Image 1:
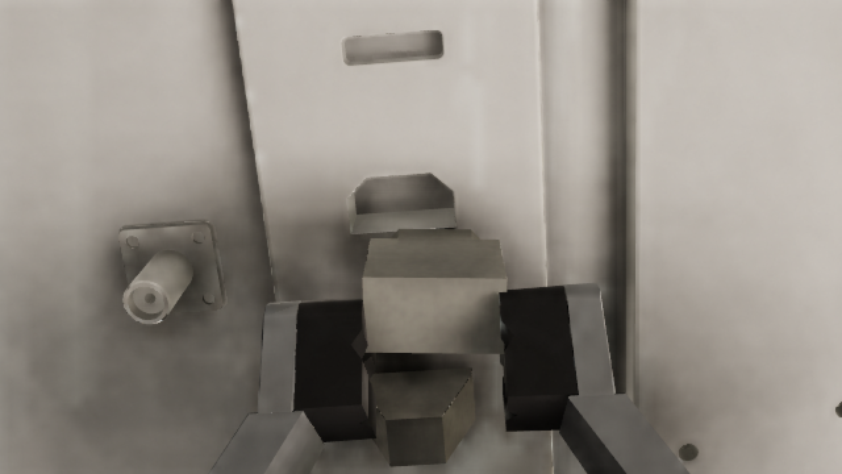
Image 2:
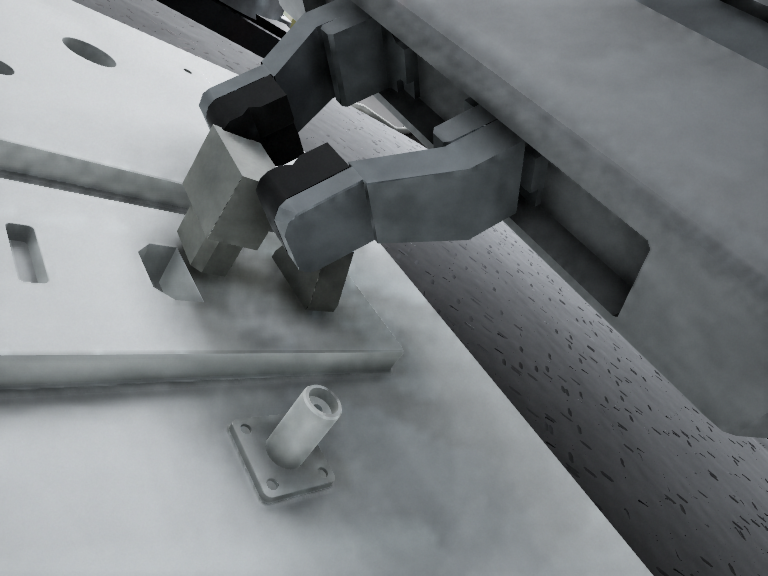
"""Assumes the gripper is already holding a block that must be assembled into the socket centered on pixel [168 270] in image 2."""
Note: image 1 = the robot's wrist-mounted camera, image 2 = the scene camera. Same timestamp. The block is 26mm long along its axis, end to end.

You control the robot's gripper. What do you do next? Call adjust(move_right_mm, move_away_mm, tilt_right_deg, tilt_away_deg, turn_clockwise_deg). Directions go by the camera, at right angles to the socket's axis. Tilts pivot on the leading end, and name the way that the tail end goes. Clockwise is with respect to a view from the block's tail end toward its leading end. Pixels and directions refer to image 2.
adjust(-3.9, -9.0, -1, 0, 0)
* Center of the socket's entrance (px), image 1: (401, 203)
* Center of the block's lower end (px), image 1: (434, 250)
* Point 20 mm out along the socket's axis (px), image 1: (396, 242)
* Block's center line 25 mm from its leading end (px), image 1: (434, 312)
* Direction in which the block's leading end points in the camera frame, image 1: [0.02, -0.35, 0.94]
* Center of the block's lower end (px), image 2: (199, 250)
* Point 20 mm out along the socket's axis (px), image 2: (206, 197)
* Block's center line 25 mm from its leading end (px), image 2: (249, 162)
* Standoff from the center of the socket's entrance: 3 mm
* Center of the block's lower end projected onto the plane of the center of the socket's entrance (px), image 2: (194, 259)
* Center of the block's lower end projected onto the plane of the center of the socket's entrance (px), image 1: (434, 245)

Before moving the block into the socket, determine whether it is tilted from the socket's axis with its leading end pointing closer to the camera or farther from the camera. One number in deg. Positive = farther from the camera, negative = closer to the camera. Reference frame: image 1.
-0.9
